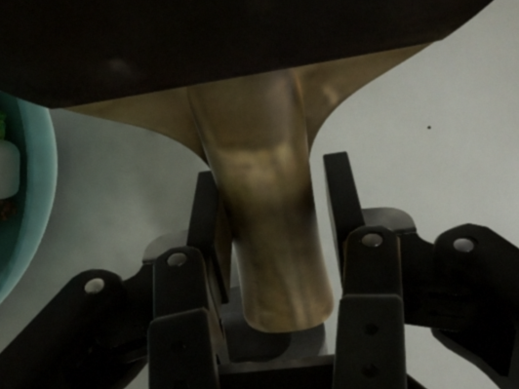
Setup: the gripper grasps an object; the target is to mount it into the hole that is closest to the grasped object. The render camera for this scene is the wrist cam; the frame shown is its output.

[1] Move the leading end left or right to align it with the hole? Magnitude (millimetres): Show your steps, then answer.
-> Leading end at (288, 302), hole at (245, 335)
Gap along the axis ≈ 13.1 mm
Pushed straight in, it lands at (293, 327)
Its miss has a component of 47.9 px right
Scale that way ≈ 2.62 px/mm
Offset = 47.9 / 2.62 = 18.3 mm
Answer: Left, 18.3 mm

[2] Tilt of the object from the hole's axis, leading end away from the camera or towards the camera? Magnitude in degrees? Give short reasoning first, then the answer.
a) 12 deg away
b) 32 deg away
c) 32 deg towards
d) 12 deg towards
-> If it were straight, the object would be seen about 47° from end-on
It's seen about 35° from end-on
Its back end leans 47 - 35 = 12° towards the camera, so its leading end points away from the camera
Answer: a

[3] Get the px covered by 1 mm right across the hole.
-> 2.6

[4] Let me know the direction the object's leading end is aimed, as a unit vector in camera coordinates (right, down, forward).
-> [0.17, 0.68, 0.71]

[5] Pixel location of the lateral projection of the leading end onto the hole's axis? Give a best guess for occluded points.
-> (239, 310)
